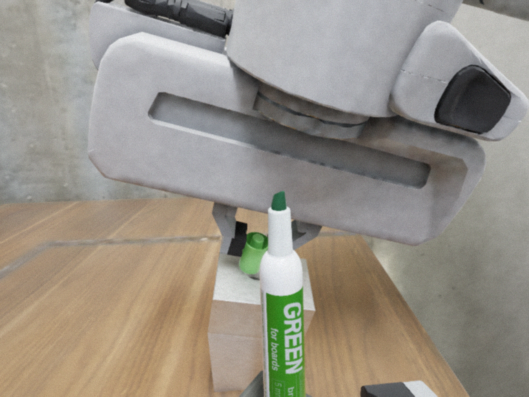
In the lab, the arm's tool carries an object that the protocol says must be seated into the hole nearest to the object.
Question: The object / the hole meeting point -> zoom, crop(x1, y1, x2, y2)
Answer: crop(200, 210, 300, 310)
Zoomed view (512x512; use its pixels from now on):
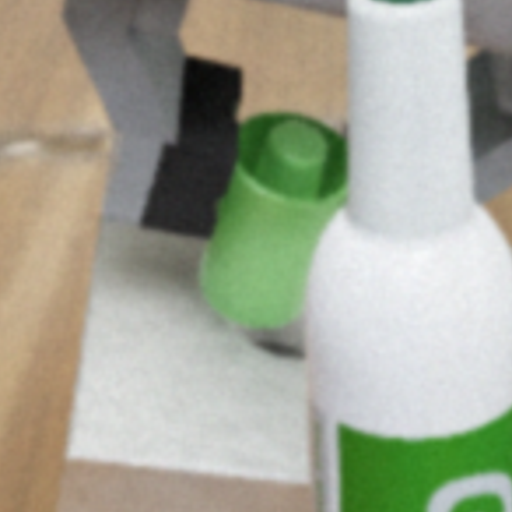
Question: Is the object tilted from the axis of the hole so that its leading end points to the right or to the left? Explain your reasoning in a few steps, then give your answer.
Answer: Leading end at (254, 285)
20 mm back along its center line: (287, 179)
If it were straight, that would be at (278, 173)
The difference has a component of 9.4 px to the right
At about 7.68 px/mm, that's 9.4 / 7.68 = 1.2 mm
Its tail end leans asin(1.2 / 20) = 3° that way, so its leading end points to the left
=> left
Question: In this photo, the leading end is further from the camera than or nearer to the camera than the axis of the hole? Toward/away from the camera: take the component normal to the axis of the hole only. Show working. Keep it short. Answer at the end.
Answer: Leading end at (254, 285), hole at (291, 308)
Gap along the axis ≈ 3.8 mm
Pushed straight in, it lands at (249, 305)
Its miss has a component of 6.2 px nearer to the camera
Scale that way ≈ 5.22 px/mm
Offset = 6.2 / 5.22 = 1.2 mm
=> nearer
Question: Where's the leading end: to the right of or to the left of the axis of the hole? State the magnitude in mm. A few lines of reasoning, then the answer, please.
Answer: Leading end at (254, 285), hole at (291, 308)
Gap along the axis ≈ 3.8 mm
Pushed straight in, it lands at (249, 305)
Its miss has a component of 41.2 px to the left
Scale that way ≈ 7.24 px/mm
Offset = 41.2 / 7.24 = 5.7 mm
=> 5.7 mm left
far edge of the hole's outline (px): (300, 263)
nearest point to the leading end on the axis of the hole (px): (296, 288)
